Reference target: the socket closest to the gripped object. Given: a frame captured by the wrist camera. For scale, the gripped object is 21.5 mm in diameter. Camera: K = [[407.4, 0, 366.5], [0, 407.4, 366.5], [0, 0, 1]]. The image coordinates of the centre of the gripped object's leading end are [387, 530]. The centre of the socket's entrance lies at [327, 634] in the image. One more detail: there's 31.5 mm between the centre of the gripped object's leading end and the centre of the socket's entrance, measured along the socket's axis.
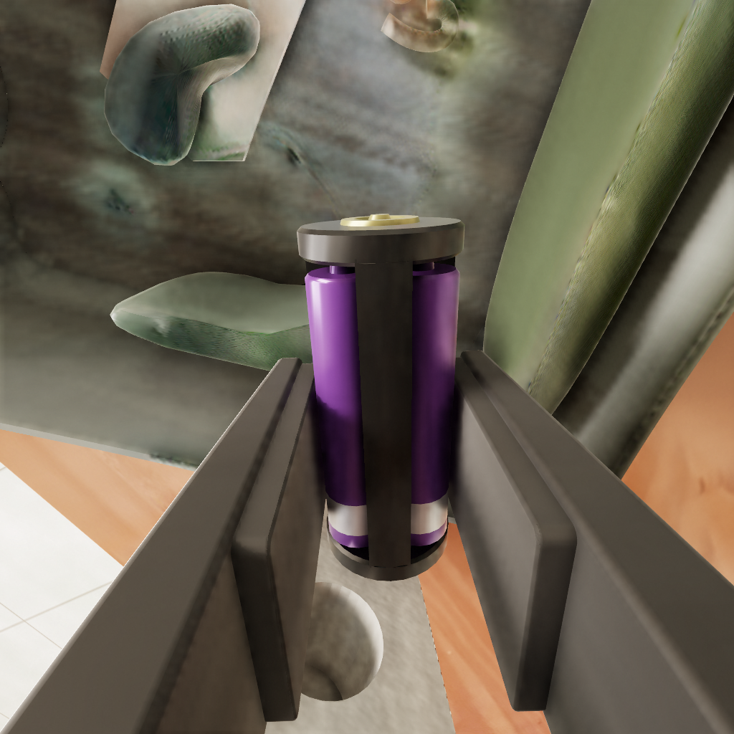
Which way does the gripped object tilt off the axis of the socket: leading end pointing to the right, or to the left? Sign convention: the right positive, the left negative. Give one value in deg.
17

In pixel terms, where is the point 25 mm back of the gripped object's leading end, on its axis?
[384, 410]

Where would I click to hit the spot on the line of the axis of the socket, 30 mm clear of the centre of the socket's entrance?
[365, 530]

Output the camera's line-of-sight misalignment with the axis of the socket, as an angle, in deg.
35

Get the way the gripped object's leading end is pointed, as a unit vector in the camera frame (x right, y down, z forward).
[0.04, 0.92, 0.40]

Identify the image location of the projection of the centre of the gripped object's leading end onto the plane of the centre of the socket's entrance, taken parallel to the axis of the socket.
[344, 639]

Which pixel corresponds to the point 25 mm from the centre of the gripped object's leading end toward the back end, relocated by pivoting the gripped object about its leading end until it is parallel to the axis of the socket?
[432, 415]
